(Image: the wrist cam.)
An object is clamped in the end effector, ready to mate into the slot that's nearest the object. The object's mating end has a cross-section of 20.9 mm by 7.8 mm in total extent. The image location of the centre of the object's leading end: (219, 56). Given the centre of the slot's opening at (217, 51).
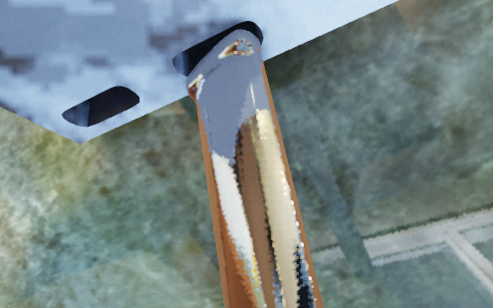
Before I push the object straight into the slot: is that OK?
No. Roll the object 22.2 deg clockwise, as seen from its rear end. Then push it straight in.
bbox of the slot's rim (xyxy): [173, 20, 263, 77]
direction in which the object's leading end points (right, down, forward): [-0.15, -0.83, 0.54]
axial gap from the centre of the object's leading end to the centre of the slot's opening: 1.9 mm
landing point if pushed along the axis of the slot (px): (218, 51)
